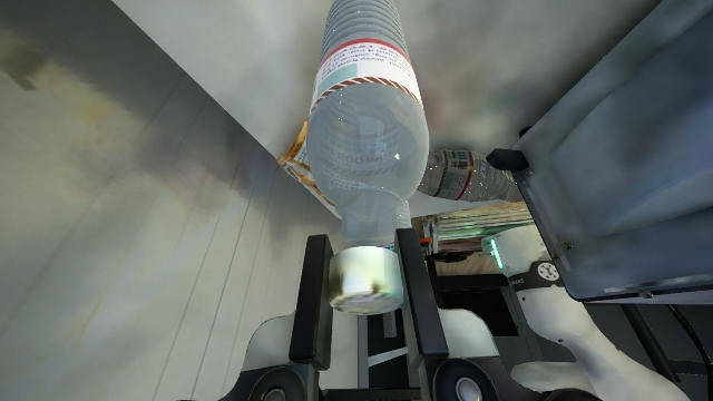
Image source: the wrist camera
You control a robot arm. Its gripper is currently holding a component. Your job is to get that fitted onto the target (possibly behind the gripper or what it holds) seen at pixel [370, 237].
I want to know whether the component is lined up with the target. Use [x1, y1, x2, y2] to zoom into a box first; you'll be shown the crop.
[280, 180, 430, 330]
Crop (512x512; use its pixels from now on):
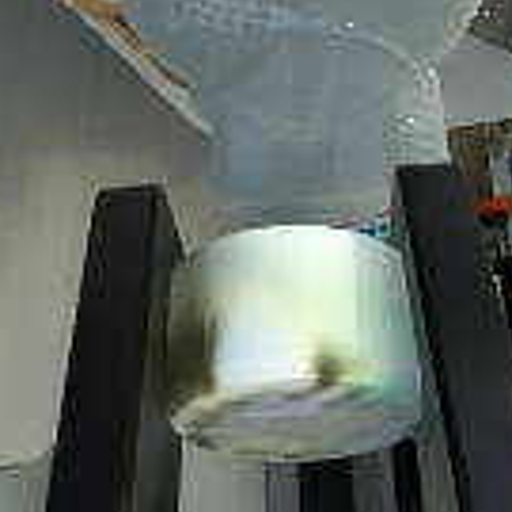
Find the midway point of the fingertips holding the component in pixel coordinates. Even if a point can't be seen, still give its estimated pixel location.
[286, 218]
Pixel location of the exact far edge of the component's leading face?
[294, 339]
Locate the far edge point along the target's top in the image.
[307, 227]
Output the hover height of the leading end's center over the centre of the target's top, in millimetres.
11.7 mm
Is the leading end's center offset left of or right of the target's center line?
left
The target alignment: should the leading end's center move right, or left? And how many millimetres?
right, 2.2 mm
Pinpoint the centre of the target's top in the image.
[307, 194]
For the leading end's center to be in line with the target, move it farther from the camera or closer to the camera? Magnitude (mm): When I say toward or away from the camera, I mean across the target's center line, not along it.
farther, 1.6 mm
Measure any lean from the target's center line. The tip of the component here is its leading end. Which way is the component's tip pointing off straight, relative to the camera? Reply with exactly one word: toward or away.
away
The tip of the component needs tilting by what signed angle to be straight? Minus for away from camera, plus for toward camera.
+11.8°
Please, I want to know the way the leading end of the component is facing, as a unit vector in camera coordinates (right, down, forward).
[-0.01, -0.73, 0.68]
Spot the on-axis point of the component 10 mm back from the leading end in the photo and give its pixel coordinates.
[295, 382]
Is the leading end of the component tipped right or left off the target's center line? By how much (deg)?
left, 1.3 degrees
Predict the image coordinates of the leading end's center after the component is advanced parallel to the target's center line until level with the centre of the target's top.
[289, 189]
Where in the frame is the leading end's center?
[291, 289]
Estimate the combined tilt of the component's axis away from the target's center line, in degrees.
11.8 degrees
